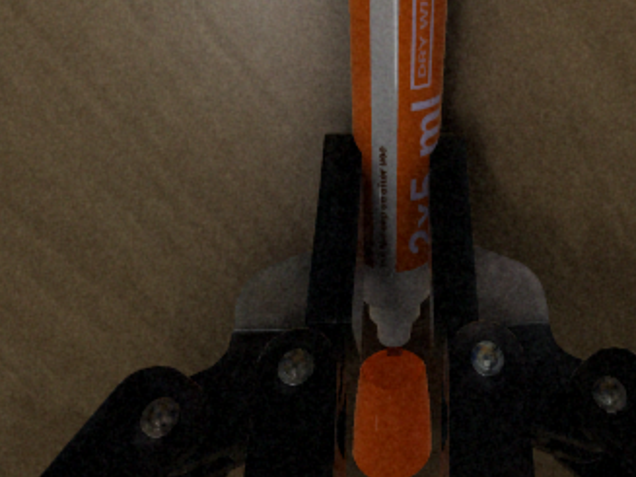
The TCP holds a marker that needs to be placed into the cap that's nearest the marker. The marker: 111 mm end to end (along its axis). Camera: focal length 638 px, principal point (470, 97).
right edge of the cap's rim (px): (421, 368)
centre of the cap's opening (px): (393, 369)
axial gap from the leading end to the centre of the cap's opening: 2.8 mm
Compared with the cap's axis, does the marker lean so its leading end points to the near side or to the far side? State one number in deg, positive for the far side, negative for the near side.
5
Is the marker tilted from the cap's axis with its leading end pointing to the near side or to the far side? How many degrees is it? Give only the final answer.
far side, 5 deg
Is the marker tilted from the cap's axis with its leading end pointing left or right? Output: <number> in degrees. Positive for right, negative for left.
0
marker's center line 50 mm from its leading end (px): (396, 160)
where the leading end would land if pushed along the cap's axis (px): (393, 363)
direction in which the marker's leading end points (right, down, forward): [-0.05, 0.93, 0.37]
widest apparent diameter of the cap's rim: 56 px
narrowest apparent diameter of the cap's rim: 39 px
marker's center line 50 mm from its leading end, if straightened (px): (397, 151)
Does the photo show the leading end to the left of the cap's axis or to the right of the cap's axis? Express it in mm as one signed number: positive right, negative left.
0.2
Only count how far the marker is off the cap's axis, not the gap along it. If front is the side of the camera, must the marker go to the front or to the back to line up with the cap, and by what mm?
To the front, 2.1 mm.
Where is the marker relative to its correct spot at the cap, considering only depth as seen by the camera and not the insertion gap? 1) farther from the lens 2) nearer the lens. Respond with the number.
1
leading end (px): (394, 353)
